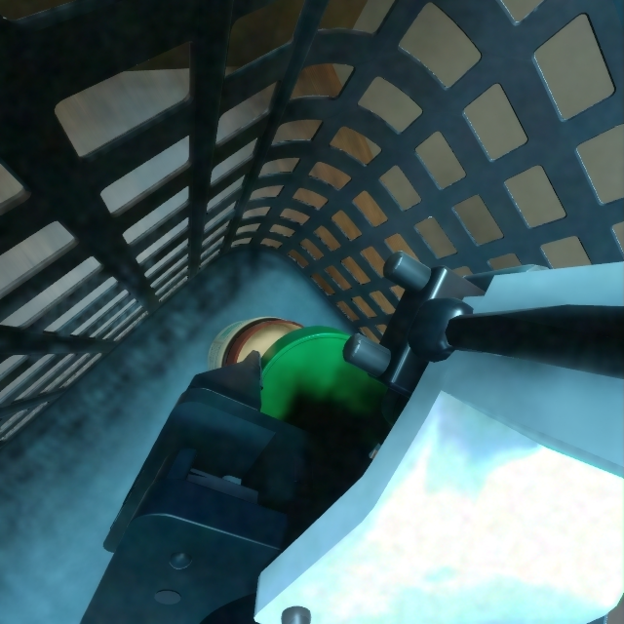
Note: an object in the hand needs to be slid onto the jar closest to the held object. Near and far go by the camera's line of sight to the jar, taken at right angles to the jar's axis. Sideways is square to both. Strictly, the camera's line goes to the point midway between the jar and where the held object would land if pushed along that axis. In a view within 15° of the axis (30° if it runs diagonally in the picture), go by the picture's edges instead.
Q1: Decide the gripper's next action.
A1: Swing the object's back end 14° toward the top of the picture and 12° away from the viewer, pivoting on its leading end. Shift the object 4.5 mm toward the top of the picture and 9.3 mm toward the viewer. Then slide it straight on.
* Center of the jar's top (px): [282, 369]
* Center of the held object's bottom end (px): [316, 389]
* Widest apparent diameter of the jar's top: 102 px
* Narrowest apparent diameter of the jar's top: 90 px
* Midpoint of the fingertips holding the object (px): [306, 383]
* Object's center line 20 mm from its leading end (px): [325, 404]
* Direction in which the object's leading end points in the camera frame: [-0.20, -0.07, 0.98]
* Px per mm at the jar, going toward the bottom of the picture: 1.7
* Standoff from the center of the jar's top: 28.4 mm
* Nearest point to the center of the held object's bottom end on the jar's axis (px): [303, 375]
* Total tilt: 18°
